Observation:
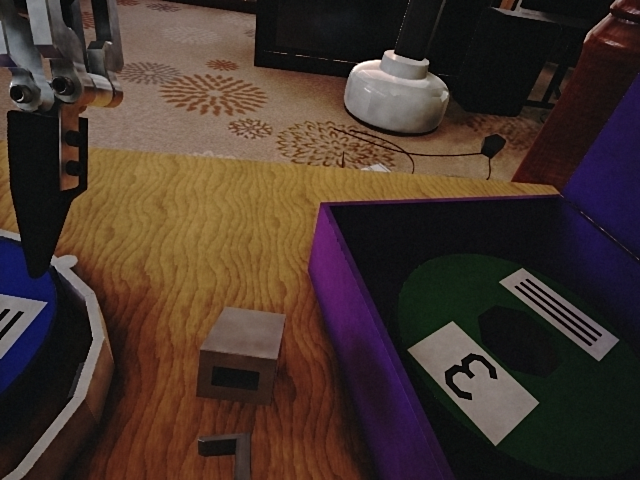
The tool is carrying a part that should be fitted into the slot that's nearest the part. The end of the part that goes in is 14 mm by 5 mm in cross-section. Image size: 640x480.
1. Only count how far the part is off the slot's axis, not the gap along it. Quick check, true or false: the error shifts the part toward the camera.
True

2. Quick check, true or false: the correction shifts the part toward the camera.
False

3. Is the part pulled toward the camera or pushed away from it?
pulled

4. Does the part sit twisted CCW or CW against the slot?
It sits twisted 5° CCW.

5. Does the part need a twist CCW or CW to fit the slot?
It needs a 5° twist CW.

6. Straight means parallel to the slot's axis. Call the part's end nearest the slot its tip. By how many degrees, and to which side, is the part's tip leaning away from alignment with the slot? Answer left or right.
9 degrees, left

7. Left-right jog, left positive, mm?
3.3 mm

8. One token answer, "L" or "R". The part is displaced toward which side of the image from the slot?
R

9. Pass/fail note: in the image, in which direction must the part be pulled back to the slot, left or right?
Left
